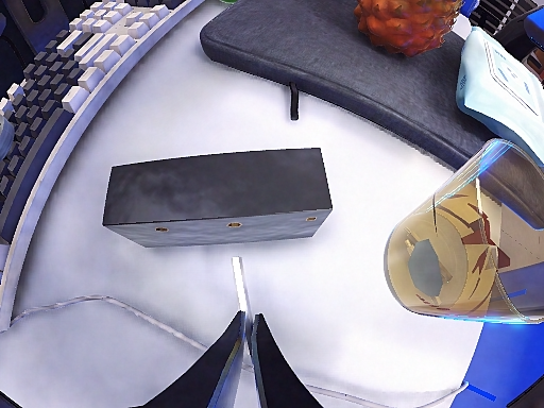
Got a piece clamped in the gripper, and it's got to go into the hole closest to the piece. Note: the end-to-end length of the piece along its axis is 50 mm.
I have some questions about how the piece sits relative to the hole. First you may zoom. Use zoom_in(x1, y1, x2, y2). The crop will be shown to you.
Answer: zoom_in(180, 200, 310, 330)
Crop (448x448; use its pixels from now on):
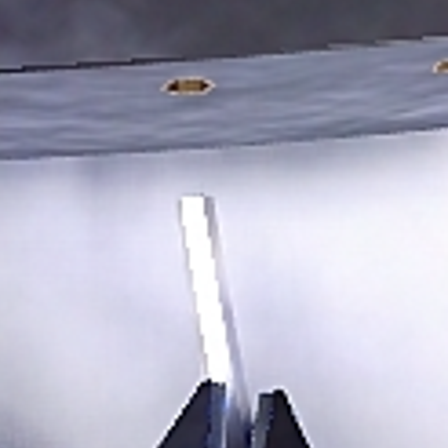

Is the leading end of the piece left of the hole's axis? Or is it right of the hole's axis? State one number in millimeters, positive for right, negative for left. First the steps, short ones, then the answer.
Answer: Leading end at (193, 199), hole at (188, 86)
Gap along the axis ≈ 14.1 mm
Pushed straight in, it lands at (188, 99)
Its miss has a component of 0.8 px left
Scale that way ≈ 7.3 px/mm
Offset = 0.8 / 7.3 = 0.1 mm
=> -0.1

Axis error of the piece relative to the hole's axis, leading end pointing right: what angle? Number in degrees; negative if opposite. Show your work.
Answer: Leading end at (193, 199)
30 mm back along its center line: (231, 418)
If it were straight, that would be at (209, 420)
The difference has a component of 22.1 px right
At about 7.68 px/mm, that's 22.1 / 7.68 = 2.9 mm
Its tail end leans asin(2.9 / 30) = 6° that way, so its leading end points left
=> -6

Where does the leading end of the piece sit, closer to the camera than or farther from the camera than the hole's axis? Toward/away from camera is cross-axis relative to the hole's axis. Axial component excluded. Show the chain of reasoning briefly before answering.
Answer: Leading end at (193, 199), hole at (188, 86)
Gap along the axis ≈ 14.1 mm
Pushed straight in, it lands at (188, 99)
Its miss has a component of 13.1 px farther from the camera
Scale that way ≈ 2.07 px/mm
Offset = 13.1 / 2.07 = 6.3 mm
=> Farther
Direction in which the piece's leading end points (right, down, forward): [-0.19, -0.90, 0.39]
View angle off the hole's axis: 73 degrees
